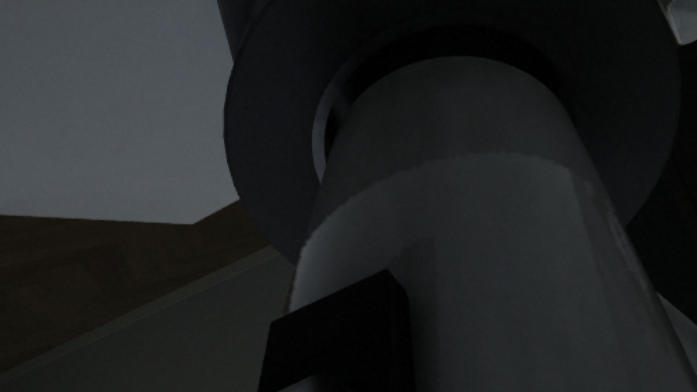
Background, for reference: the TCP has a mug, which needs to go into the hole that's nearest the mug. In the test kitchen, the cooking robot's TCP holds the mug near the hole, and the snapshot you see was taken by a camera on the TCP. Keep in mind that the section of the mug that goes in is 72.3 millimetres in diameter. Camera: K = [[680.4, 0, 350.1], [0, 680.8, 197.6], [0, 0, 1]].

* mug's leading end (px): (452, 166)
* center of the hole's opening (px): (449, 146)
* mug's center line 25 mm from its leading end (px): (456, 221)
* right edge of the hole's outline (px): (575, 113)
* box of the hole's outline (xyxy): [324, 25, 576, 244]
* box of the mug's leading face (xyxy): [331, 55, 577, 256]
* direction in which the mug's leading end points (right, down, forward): [0.08, -0.61, 0.79]
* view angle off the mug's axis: 34.8°
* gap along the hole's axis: 5.1 mm
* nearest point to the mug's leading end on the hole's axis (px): (451, 155)
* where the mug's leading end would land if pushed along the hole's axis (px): (449, 157)
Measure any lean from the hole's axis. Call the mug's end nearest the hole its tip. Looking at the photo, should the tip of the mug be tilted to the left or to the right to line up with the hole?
To the left.
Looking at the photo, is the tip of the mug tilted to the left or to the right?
To the right.
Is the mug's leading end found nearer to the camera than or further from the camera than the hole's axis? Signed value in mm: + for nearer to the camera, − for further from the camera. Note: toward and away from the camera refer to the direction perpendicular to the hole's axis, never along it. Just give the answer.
-3.9
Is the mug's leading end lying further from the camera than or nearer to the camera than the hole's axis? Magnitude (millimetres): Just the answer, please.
further, 3.9 mm
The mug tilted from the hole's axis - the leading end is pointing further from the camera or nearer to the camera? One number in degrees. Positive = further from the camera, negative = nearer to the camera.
-1.7
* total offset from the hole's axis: 3.9 mm
